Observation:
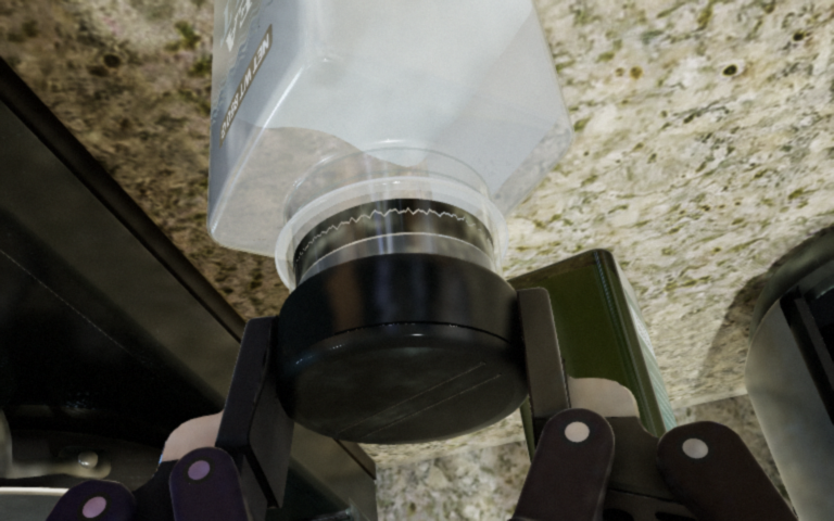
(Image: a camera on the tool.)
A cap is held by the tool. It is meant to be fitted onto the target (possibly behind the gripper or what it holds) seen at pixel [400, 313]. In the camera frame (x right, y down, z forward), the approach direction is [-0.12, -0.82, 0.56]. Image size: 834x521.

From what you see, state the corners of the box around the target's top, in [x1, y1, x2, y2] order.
[292, 251, 506, 363]
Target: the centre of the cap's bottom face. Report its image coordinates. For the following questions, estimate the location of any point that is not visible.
[401, 320]
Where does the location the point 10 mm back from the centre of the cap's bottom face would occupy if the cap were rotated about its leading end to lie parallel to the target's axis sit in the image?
[405, 359]
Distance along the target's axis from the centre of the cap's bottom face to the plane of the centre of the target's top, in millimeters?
1.8 mm
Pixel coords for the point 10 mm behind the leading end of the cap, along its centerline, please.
[403, 359]
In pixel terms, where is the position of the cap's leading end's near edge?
[392, 251]
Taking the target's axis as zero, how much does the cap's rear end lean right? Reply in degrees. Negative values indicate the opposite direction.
-3.5
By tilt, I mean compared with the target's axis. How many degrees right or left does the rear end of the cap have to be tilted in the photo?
3.5° right.
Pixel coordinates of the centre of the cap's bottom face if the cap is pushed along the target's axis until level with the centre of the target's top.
[400, 313]
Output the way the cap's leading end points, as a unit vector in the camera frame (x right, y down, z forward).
[-0.06, -0.83, 0.56]
